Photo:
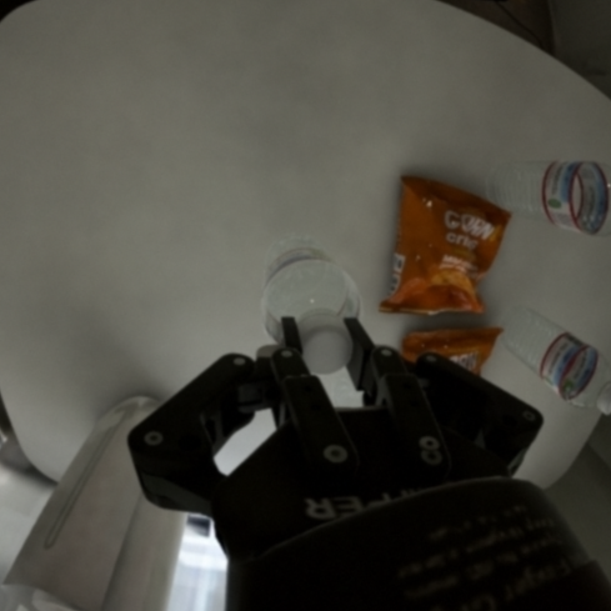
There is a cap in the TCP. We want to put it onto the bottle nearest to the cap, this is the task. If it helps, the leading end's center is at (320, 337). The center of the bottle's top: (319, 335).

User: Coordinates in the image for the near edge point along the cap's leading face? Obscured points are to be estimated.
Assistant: (312, 312)

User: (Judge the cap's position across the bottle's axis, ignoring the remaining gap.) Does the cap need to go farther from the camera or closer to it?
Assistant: Farther from the camera, by 2 mm.

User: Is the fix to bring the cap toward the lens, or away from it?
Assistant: Away from the lens, 2 mm.

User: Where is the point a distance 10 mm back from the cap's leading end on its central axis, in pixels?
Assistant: (323, 346)

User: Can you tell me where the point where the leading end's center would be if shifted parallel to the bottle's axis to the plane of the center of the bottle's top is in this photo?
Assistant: (318, 332)
